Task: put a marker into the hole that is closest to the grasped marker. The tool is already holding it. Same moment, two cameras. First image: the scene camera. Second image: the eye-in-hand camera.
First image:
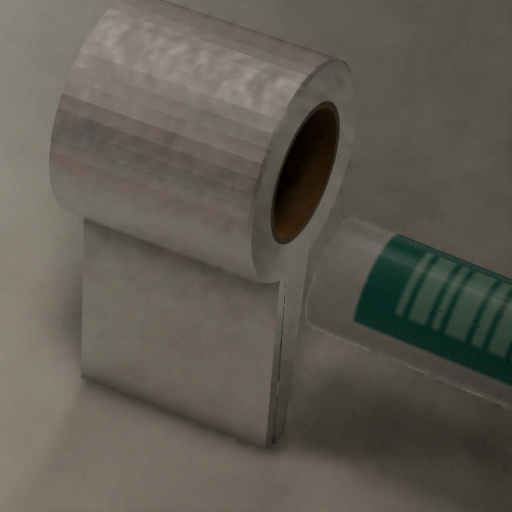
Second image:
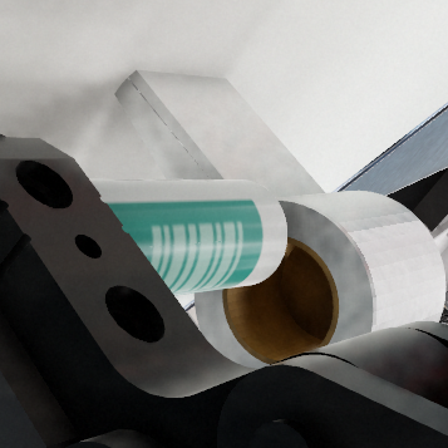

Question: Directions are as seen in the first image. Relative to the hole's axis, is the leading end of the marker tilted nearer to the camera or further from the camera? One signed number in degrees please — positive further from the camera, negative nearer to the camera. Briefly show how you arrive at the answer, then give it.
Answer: Leading end at (330, 270)
20 mm back along its center line: (458, 322)
If it were straight, that would be at (458, 317)
The difference has a component of 2.4 px further from the camera
At about 1.97 px/mm, that's 2.4 / 1.97 = 1.2 mm
Its tail end leans asin(1.2 / 20) = 3° that way, so its leading end points nearer to the camera
=> -3
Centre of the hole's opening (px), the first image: (305, 172)
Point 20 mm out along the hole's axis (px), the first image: (432, 217)
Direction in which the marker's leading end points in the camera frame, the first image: [-0.86, -0.35, 0.36]
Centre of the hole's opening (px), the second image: (278, 301)
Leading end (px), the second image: (243, 232)
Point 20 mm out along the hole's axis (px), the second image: (216, 317)
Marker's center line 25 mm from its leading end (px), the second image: (146, 238)
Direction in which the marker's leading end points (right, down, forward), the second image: [0.62, 0.05, 0.79]
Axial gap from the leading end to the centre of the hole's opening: 8.0 mm
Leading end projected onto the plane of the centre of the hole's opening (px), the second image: (267, 228)
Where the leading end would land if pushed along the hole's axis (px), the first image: (280, 252)
